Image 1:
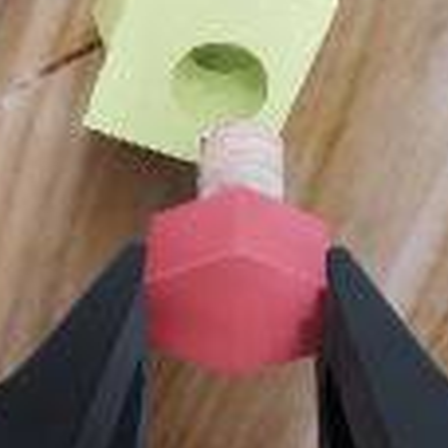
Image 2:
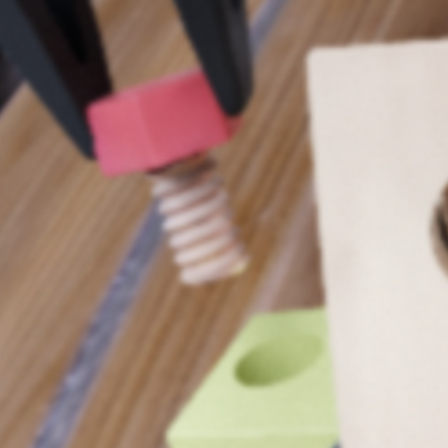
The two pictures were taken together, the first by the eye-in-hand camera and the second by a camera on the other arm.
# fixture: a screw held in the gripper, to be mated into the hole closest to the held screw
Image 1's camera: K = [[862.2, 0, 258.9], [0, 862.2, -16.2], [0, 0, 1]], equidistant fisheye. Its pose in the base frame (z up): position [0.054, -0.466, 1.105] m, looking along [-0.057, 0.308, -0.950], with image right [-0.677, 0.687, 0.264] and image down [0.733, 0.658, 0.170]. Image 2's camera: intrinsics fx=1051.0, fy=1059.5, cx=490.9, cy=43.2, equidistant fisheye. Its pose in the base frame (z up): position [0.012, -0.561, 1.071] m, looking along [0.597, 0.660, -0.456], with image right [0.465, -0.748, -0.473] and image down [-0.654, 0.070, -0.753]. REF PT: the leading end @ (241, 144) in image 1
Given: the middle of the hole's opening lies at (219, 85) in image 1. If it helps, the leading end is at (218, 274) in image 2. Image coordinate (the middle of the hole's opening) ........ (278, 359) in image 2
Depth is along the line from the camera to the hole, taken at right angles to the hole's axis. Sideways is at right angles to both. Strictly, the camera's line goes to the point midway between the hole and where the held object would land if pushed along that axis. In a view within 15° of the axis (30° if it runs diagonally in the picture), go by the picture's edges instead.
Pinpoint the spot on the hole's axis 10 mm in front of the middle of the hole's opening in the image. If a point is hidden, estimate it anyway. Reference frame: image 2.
(258, 310)

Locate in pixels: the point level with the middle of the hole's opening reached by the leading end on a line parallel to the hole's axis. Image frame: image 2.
(256, 365)

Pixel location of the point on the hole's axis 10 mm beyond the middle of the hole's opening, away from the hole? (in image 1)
(217, 116)

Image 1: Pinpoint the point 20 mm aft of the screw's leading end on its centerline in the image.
(238, 242)

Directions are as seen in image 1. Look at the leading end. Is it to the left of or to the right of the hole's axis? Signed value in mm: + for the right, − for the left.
4.0

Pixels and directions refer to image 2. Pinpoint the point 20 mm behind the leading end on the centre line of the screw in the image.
(179, 161)

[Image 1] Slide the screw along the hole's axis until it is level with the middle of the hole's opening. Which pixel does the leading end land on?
(243, 84)

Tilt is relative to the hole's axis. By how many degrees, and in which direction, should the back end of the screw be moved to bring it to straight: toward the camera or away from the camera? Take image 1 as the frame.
8°, toward the camera

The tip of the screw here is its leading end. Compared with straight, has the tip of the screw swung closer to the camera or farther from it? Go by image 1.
closer

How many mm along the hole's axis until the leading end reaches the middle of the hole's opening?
18.6 mm
